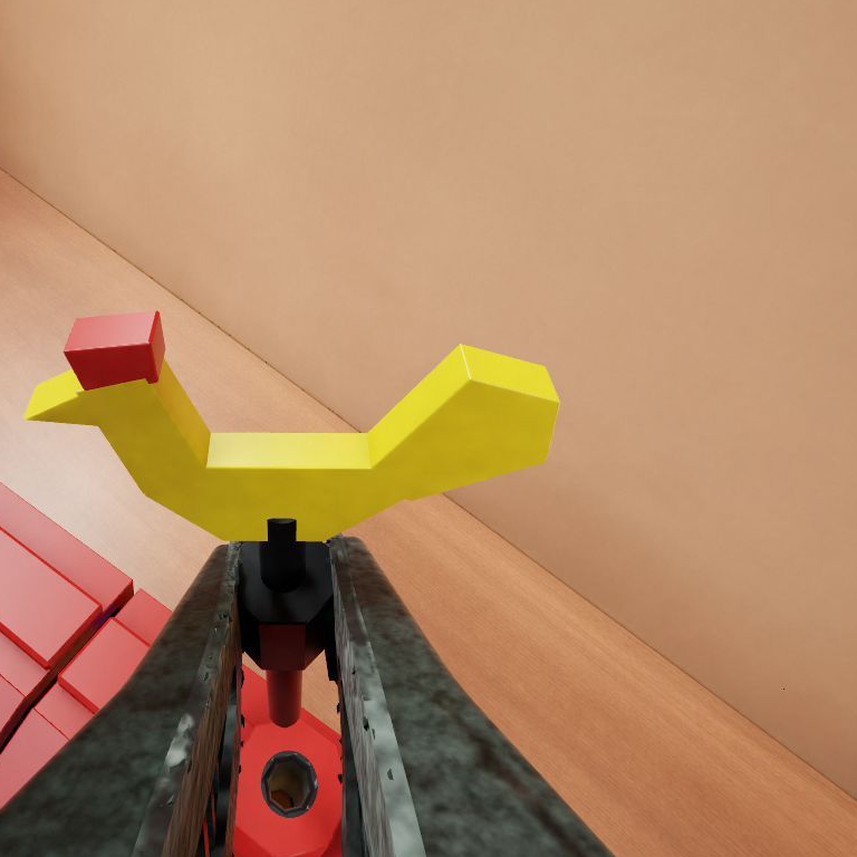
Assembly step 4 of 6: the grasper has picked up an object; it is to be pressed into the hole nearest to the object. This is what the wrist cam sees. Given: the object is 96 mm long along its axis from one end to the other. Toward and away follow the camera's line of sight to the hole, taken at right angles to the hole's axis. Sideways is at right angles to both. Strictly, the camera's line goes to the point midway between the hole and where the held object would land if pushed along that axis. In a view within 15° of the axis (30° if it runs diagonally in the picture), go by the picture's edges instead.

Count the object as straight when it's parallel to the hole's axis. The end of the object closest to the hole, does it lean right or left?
It leans right.

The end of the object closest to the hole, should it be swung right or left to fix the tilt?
It should be swung left.

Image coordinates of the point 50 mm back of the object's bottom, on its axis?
(283, 586)

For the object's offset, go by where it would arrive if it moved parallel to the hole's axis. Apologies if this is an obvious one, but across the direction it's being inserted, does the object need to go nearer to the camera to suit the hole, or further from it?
nearer

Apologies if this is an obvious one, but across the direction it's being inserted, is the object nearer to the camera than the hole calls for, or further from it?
further

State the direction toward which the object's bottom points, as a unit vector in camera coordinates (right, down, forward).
[0.00, 0.75, 0.66]

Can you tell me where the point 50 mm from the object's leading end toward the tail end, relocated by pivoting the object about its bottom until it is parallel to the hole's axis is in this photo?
(329, 592)

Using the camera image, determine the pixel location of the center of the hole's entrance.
(289, 783)

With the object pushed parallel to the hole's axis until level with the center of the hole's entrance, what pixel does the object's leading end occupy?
(277, 741)
